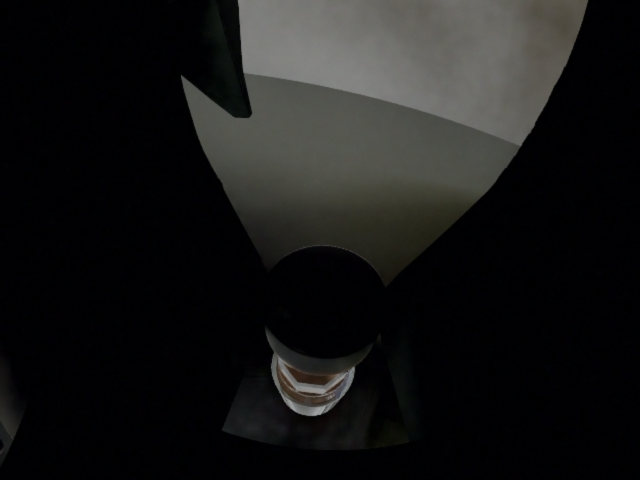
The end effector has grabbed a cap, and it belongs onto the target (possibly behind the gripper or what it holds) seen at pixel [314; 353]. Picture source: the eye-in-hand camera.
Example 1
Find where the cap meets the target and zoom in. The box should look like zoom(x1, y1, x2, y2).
zoom(240, 190, 440, 390)
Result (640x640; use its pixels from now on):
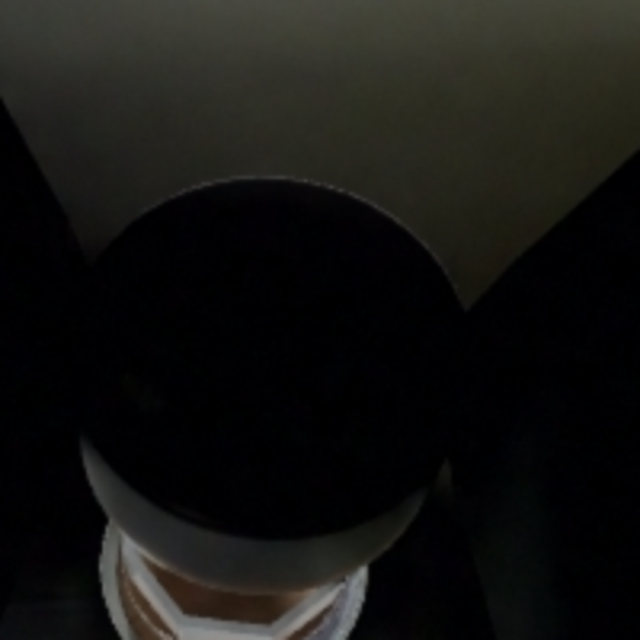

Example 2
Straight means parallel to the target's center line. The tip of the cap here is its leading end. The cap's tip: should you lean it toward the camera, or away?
away

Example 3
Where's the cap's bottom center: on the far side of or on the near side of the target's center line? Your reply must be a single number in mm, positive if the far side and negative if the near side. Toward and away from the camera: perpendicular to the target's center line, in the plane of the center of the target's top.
2.1

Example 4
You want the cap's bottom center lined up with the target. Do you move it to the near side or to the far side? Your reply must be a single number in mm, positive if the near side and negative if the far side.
2.1

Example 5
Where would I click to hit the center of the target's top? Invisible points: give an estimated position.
[239, 523]

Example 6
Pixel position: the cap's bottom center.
[260, 423]

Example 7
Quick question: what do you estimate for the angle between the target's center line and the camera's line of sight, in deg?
15

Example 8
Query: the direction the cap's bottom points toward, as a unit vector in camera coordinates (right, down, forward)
[-0.06, 0.62, 0.78]

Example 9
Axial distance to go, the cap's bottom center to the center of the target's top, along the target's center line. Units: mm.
Hard to tell from nearly end-on: about 30 to 45 mm. A side view would help.

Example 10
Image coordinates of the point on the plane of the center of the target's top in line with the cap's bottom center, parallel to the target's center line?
[246, 508]

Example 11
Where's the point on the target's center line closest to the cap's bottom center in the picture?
[252, 442]
